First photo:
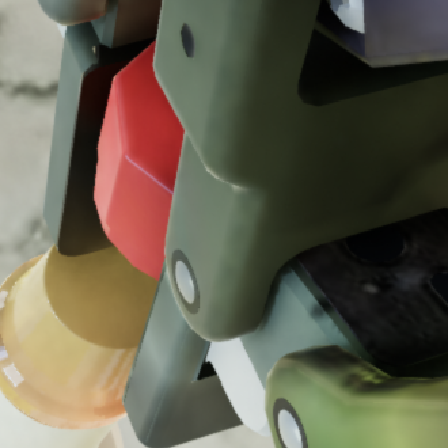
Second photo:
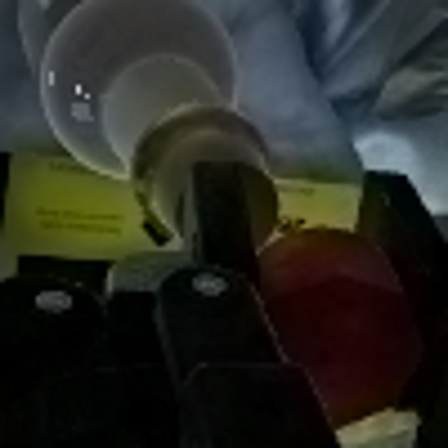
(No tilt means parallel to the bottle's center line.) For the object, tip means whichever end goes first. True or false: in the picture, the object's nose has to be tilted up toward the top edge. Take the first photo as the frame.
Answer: True
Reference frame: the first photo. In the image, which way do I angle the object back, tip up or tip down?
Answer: Tip up
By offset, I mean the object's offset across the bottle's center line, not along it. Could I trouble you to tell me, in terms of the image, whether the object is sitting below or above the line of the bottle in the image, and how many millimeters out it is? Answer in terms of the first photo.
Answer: Below, 4.3 mm
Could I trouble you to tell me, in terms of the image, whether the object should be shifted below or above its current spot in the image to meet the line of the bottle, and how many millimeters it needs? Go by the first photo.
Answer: Above, 4.3 mm
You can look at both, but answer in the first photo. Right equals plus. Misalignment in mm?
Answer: 1.4 mm
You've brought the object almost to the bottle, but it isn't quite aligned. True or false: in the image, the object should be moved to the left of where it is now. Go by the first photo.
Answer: True
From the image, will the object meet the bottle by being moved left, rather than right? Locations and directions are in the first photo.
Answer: Yes
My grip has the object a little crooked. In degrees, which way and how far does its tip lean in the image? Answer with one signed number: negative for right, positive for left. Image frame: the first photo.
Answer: -5.8°
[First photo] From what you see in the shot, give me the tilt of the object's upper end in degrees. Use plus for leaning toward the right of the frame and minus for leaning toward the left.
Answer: -5.8°
